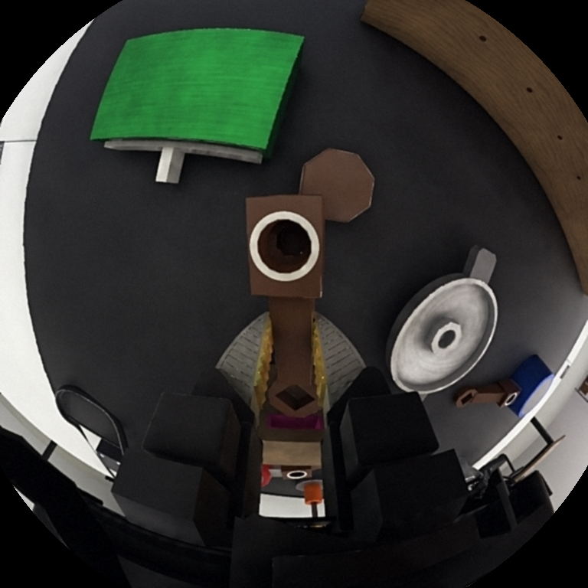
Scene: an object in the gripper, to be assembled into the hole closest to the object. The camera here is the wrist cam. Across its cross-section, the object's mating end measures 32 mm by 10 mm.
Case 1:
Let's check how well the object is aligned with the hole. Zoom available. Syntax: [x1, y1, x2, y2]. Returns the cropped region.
[170, 240, 390, 460]
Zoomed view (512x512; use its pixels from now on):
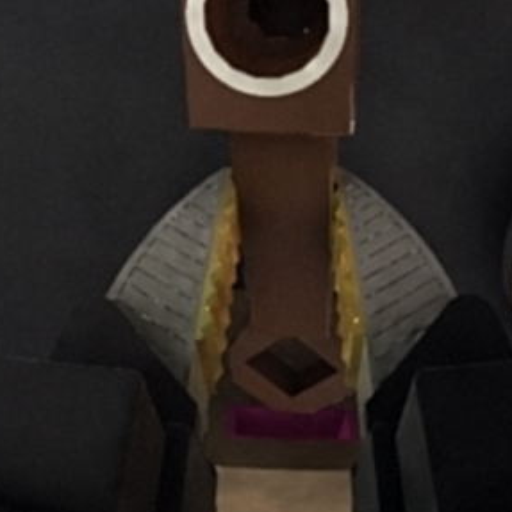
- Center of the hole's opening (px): [292, 423]
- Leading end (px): [294, 399]
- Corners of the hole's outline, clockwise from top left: [236, 406], [346, 410], [350, 438], [234, 435]
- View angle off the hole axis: 37°
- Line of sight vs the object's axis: 42°
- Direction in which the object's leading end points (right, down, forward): [0.01, 0.94, 0.34]
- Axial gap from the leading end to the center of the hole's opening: 11.9 mm
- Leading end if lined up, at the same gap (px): [297, 398]
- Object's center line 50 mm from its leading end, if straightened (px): [320, 257]
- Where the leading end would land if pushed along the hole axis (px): [289, 423]

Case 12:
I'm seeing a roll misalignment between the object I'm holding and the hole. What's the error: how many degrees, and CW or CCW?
11° CW

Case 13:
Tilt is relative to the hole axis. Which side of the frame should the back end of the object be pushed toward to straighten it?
Right

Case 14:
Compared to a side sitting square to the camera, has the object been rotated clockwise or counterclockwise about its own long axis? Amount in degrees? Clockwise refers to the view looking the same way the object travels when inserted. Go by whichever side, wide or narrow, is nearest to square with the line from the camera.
Clockwise, 9°

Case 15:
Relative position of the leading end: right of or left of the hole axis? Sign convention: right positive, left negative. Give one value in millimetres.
-0.7

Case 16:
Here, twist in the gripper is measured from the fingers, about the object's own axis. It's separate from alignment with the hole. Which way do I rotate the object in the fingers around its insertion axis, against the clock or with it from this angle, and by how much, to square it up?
Against the clock, 9°

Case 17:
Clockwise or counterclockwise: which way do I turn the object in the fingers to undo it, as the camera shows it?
counterclockwise
